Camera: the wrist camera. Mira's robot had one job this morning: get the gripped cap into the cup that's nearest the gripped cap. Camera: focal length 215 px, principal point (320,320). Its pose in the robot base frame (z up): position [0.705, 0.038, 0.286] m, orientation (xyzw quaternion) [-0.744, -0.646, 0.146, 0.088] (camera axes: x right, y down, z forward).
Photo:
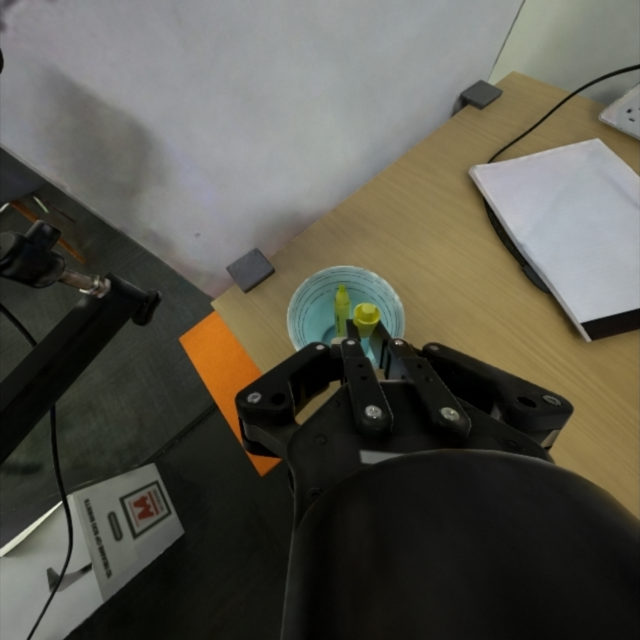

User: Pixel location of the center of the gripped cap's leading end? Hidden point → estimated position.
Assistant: (362,330)

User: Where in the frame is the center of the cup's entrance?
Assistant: (344,316)

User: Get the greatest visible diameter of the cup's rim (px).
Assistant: 112 px

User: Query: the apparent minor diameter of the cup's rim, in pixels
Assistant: 104 px

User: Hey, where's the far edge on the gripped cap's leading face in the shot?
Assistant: (363,322)

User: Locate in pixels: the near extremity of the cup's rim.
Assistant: (335,372)

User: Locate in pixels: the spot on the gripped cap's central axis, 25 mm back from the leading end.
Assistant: (367,310)

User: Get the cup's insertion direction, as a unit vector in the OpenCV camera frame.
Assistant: [0.10, 0.32, 0.94]

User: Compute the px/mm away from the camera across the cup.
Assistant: 1.1

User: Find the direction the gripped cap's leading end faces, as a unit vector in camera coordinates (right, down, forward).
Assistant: [0.01, 0.56, 0.83]

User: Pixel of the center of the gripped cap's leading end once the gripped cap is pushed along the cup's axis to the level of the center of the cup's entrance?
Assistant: (362,331)

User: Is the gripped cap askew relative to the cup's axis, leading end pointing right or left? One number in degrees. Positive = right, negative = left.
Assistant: -2

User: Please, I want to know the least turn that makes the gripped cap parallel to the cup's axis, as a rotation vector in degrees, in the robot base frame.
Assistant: [7, 15, 0]

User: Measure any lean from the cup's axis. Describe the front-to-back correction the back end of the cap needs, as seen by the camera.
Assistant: Leaning toward the camera

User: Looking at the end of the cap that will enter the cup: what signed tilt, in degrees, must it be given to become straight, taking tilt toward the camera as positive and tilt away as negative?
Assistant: -16°

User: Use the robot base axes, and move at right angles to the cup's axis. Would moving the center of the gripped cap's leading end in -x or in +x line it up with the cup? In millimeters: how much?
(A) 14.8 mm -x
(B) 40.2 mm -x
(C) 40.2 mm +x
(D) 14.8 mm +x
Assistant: A

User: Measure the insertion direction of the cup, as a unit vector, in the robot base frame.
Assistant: [0.00, 0.00, -1.00]

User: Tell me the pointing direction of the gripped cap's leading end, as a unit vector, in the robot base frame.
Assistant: [0.26, -0.12, -0.96]

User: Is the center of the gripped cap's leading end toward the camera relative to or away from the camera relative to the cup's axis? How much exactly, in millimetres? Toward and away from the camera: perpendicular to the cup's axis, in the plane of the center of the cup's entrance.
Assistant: Toward, 10.5 mm

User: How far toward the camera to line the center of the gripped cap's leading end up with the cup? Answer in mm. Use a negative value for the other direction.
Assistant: -10.5
